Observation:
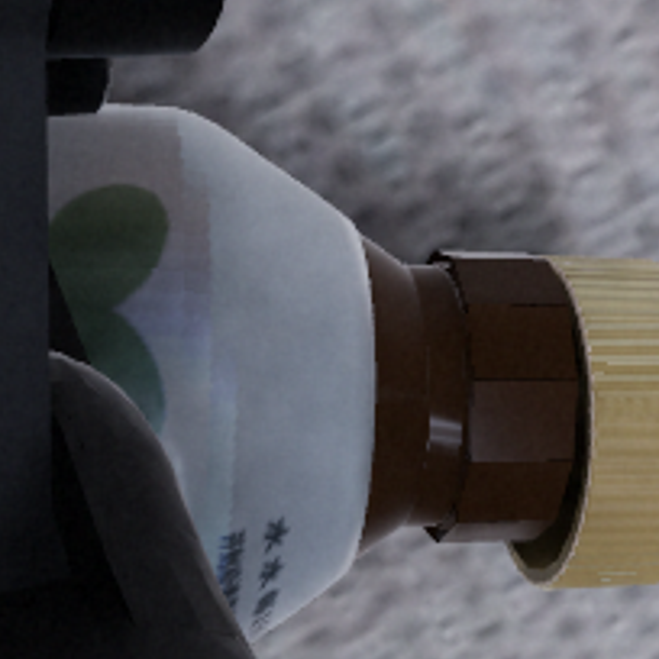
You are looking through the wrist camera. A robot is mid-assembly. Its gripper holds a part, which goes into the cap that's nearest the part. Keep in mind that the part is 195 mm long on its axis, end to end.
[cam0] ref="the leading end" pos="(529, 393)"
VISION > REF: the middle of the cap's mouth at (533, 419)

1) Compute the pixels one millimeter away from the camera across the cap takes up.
2.8
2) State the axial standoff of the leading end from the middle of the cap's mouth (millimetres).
1.1 mm
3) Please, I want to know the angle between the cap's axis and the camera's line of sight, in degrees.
71°
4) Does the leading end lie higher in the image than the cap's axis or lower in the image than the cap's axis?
higher
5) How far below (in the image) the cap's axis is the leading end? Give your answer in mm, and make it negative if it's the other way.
-2.9
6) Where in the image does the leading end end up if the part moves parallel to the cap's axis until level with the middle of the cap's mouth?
(539, 393)
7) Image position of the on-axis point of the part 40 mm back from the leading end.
(172, 394)
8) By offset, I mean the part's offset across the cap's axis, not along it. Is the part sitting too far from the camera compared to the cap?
No
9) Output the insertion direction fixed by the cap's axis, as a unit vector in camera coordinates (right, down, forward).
[0.95, 0.05, 0.31]
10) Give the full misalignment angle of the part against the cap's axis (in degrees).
1°
